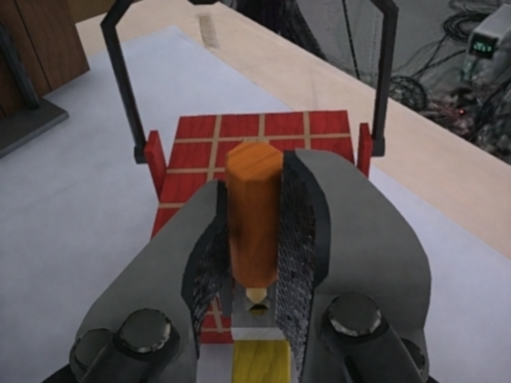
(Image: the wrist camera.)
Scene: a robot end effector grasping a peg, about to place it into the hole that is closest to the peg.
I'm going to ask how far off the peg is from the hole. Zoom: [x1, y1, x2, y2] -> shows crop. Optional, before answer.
[190, 200, 350, 360]
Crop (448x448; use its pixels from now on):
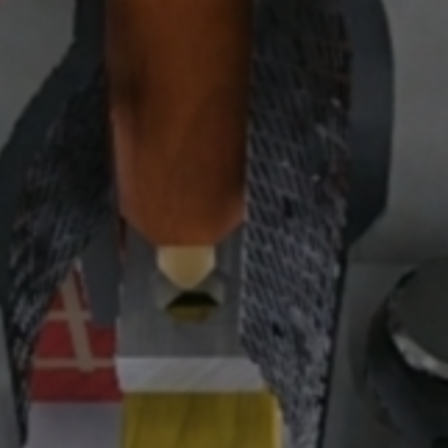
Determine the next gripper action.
Tilt the peg's tail end 3° to the left and 3° further from the camera, pivoting on its leading end. Shift the peg 2.8 mm further from the camera. Then push it straight in.
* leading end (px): [186, 275]
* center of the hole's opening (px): [189, 289]
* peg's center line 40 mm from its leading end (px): [182, 37]
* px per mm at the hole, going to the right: 8.7
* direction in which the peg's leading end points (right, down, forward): [0.01, 0.68, 0.73]
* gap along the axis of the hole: 6.8 mm
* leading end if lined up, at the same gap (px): [185, 254]
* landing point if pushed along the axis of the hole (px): [191, 310]
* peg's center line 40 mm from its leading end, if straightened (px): [155, 20]
